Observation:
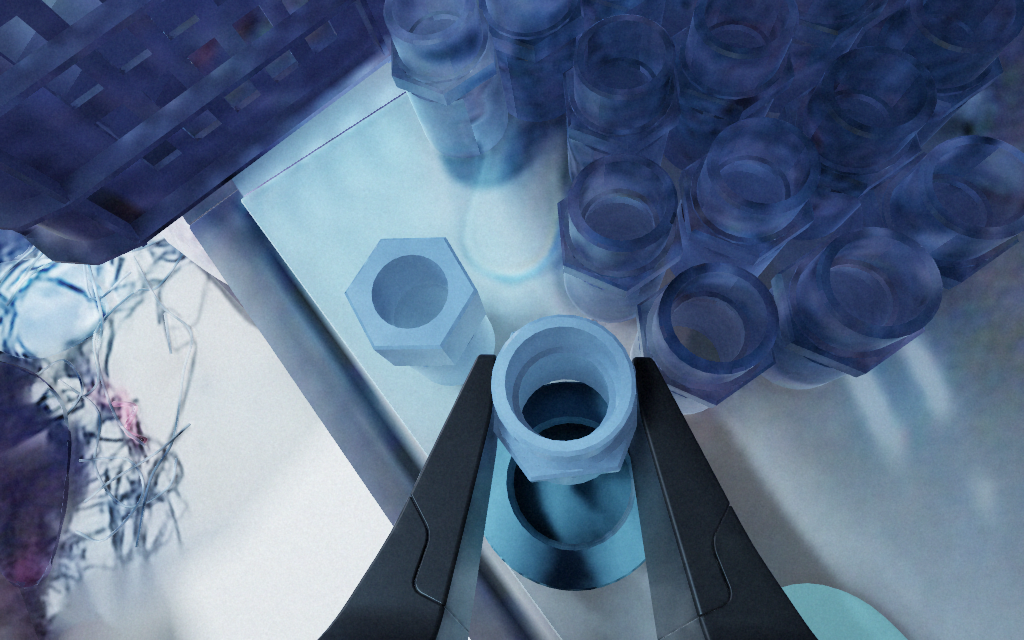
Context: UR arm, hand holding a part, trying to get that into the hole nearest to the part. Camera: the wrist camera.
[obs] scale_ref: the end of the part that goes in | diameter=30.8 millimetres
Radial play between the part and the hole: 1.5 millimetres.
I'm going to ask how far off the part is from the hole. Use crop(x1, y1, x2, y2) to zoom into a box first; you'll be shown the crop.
crop(410, 230, 820, 640)
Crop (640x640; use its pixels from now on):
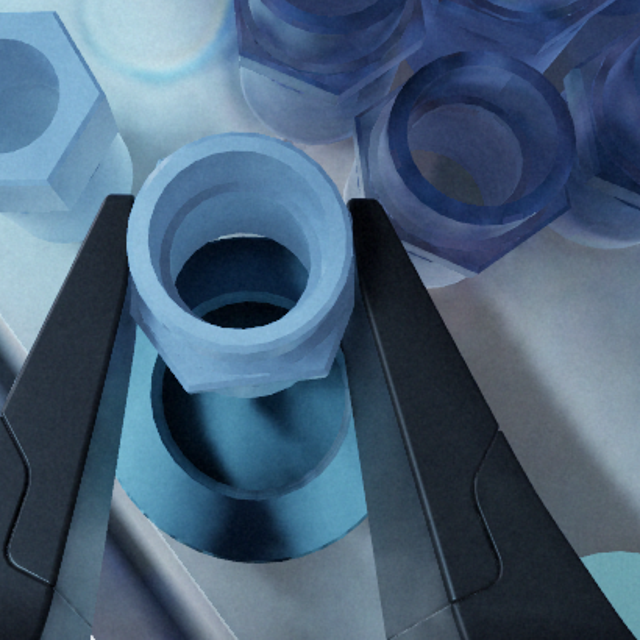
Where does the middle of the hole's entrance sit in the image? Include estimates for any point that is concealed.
[250, 392]
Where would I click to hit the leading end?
[243, 304]
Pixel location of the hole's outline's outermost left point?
[150, 392]
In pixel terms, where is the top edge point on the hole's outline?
[248, 290]
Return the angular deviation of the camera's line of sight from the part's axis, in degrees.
7.8 degrees
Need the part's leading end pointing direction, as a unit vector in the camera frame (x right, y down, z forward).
[0.10, 0.30, 0.95]
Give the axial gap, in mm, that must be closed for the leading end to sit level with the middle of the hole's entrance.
Can't tell exactly when looking along the axis: about 0 to 10 mm. A look from the side would help.
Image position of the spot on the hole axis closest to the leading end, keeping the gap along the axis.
[250, 392]
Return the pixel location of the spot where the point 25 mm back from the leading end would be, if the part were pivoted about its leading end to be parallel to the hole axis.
[239, 287]
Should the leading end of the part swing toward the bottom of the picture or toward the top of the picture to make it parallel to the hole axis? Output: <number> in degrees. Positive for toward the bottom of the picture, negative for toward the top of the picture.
-2.3
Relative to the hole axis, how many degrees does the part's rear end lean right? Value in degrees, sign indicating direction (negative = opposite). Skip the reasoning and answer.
0.9
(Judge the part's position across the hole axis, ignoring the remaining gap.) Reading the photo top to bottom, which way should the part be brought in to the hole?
Toward the bottom
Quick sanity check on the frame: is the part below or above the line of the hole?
Above
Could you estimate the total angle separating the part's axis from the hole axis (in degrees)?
2.4 degrees
